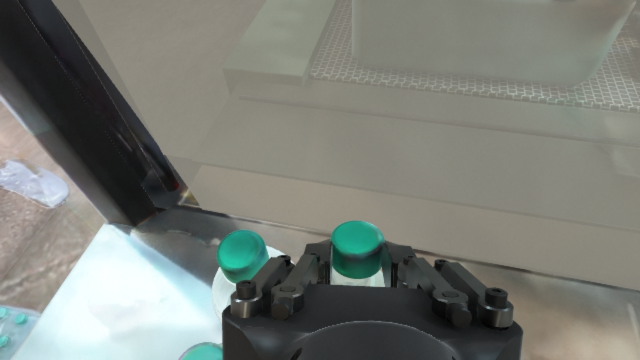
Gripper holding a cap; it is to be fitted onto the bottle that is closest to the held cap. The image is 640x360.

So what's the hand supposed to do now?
Tilt the cap's back end 15 degrees towards the camera, pivoting on its lower end. Move the cap 3.9 mm left and 2.1 mm towards the camera. Then push it straight on.

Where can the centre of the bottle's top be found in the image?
[349, 266]

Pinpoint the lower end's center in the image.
[356, 258]

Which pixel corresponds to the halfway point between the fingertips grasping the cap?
[356, 243]

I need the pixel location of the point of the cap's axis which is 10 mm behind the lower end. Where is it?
[357, 246]

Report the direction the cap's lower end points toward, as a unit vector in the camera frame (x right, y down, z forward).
[0.01, 0.81, 0.58]

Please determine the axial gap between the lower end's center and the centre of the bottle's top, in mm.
6.1

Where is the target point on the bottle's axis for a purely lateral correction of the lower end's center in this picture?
[349, 261]

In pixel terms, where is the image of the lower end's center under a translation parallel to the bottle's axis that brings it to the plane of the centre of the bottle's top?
[356, 263]
